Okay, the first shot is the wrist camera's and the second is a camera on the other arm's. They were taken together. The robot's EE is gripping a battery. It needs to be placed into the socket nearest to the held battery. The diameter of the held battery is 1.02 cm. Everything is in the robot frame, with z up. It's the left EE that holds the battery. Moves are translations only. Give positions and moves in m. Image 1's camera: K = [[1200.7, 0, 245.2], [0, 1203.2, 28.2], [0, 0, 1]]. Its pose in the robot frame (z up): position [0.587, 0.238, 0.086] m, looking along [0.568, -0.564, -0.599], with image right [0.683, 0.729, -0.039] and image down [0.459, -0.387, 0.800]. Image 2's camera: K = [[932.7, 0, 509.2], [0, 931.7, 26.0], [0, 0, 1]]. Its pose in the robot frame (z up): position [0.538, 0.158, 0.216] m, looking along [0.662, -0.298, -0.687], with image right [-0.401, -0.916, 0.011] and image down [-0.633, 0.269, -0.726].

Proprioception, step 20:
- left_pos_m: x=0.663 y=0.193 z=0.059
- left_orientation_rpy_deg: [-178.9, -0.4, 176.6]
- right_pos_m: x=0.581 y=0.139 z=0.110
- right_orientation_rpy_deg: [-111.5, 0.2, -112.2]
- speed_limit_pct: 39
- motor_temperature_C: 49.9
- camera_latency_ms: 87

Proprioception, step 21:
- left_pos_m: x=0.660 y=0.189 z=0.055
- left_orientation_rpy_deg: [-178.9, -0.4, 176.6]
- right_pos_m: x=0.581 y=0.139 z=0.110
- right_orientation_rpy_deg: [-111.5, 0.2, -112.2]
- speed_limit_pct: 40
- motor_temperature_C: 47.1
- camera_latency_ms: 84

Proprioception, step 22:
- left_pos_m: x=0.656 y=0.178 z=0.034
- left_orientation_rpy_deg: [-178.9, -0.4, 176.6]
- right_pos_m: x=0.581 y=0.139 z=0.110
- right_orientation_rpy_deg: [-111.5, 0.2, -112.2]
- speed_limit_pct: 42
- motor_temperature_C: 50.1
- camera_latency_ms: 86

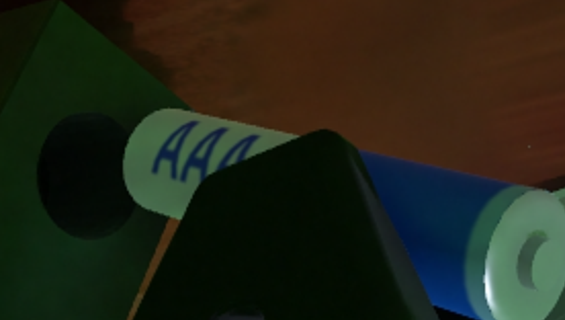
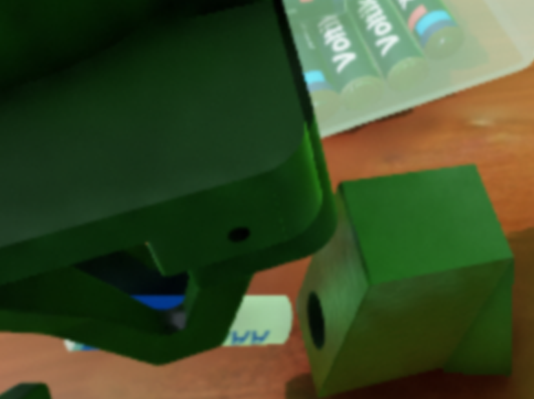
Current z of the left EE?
0.034
